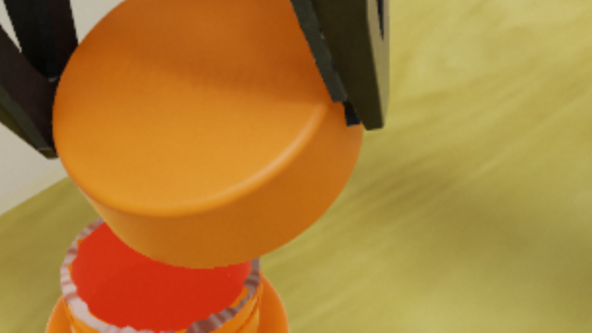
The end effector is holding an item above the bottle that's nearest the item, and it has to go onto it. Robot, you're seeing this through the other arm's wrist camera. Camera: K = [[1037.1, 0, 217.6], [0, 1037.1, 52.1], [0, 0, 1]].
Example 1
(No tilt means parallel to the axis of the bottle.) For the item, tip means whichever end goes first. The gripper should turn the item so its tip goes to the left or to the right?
So the tip goes to the left.

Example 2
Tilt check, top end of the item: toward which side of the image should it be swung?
Right

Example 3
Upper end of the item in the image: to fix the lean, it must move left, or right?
right

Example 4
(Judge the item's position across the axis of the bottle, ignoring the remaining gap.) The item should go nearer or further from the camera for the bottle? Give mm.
Further, 7 mm.

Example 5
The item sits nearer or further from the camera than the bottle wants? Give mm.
Nearer, 7 mm.

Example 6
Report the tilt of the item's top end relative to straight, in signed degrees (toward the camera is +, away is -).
+17.0°

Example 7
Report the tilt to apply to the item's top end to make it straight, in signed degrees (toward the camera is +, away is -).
-17.0°

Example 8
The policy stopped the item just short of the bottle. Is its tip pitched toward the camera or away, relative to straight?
Its tip is pitched away from the camera.

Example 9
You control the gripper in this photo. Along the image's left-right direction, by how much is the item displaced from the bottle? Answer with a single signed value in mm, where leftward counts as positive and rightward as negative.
-13 mm

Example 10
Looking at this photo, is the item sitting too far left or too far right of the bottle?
It's sitting too far right.
